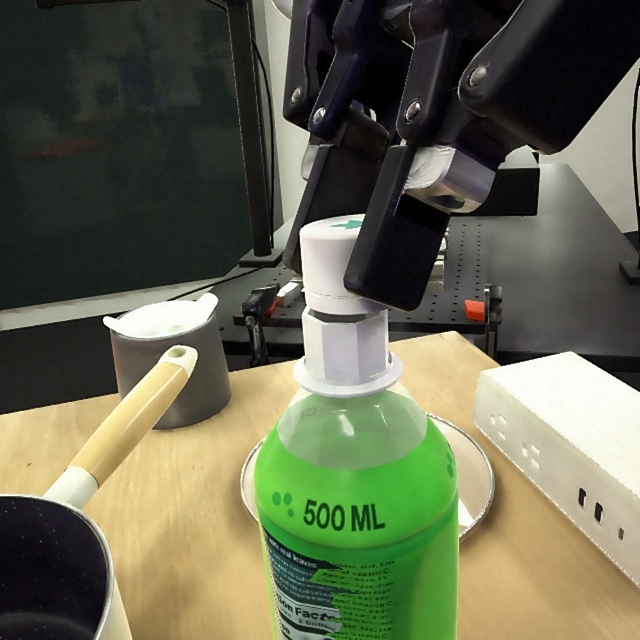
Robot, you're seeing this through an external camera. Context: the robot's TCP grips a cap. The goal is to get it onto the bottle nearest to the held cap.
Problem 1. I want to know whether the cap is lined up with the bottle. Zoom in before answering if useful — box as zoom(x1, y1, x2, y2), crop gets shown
zoom(270, 170, 450, 350)
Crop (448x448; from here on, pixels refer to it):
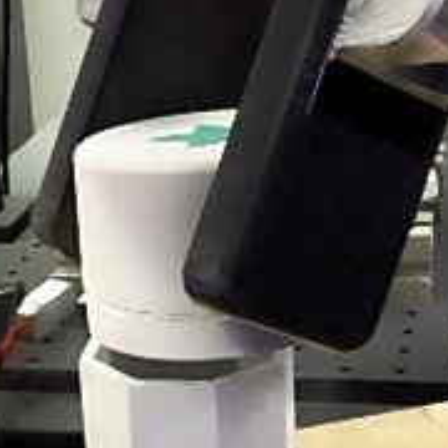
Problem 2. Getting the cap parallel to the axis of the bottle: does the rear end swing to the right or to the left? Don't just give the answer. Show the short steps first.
Bottom at (221, 316)
20 mm back along its center line: (206, 141)
If it were straight, that would be at (213, 142)
The difference has a component of 6.6 px to the left
At about 9.25 px/mm, that's 6.6 / 9.25 = 0.7 mm
Its rear end leans asin(0.7 / 20) = 2° that way, so its bottom points to the right
Answer: right
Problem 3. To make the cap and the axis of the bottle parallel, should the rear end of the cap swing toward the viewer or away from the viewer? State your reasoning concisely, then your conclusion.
Bottom at (221, 316)
20 mm back along its center line: (206, 141)
If it were straight, that would be at (213, 142)
The difference has a component of 2.2 px away from the viewer
At about 2.29 px/mm, that's 2.2 / 2.29 = 1.0 mm
Its rear end leans asin(1.0 / 20) = 3° that way, so its bottom points toward the viewer
Answer: toward
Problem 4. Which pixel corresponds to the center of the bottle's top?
(186, 345)
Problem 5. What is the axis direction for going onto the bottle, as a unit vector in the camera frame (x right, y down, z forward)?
[0.06, 0.92, 0.38]
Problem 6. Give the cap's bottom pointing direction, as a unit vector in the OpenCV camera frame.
[0.10, 0.94, 0.34]
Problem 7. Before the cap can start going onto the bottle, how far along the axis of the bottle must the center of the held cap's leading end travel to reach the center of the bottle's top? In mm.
3.4 mm
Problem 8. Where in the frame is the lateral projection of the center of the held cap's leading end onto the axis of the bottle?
(185, 317)
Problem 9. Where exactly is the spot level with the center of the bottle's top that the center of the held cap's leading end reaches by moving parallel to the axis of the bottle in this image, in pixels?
(222, 344)
